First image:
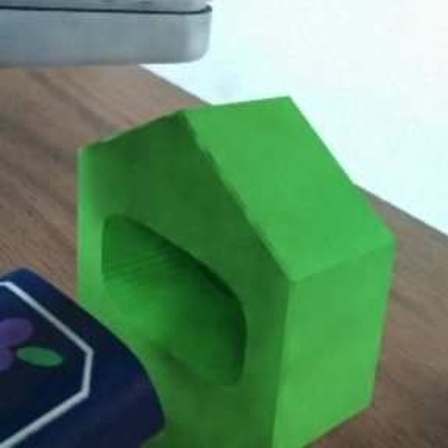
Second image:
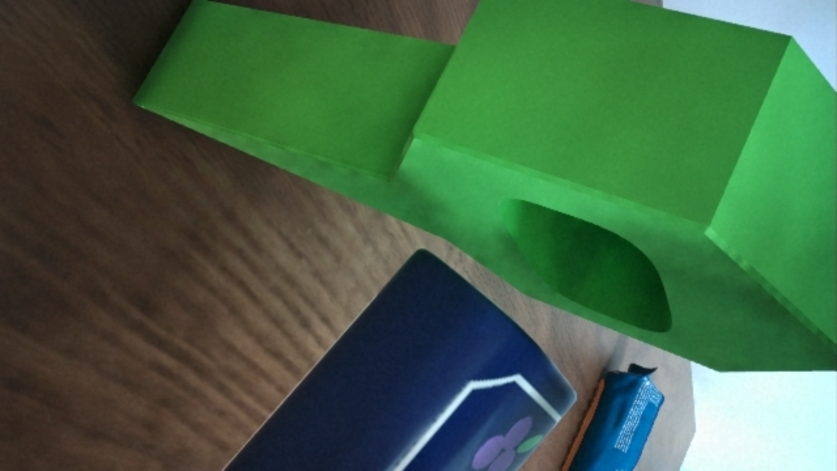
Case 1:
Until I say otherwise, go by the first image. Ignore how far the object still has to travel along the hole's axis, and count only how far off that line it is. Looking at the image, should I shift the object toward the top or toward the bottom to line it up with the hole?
Shift it toward the top of the image.
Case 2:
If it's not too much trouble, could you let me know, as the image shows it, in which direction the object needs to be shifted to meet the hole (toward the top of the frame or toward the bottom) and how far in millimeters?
Toward the top of the frame, 3.2 mm
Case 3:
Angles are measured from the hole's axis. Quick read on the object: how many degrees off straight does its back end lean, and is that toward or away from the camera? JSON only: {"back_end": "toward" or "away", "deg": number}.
{"back_end": "away", "deg": 10.0}
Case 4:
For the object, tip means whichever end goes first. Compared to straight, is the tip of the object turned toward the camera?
Yes
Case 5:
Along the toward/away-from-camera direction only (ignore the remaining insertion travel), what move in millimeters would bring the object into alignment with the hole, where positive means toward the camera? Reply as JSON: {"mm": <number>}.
{"mm": 6.3}
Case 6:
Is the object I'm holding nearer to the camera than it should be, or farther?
It's farther than it should be.
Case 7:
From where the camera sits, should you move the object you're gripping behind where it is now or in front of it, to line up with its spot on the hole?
In front
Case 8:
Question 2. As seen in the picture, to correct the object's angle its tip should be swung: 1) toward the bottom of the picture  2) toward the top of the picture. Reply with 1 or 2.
1
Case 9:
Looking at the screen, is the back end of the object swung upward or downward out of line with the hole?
downward
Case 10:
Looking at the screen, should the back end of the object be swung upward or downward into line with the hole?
upward
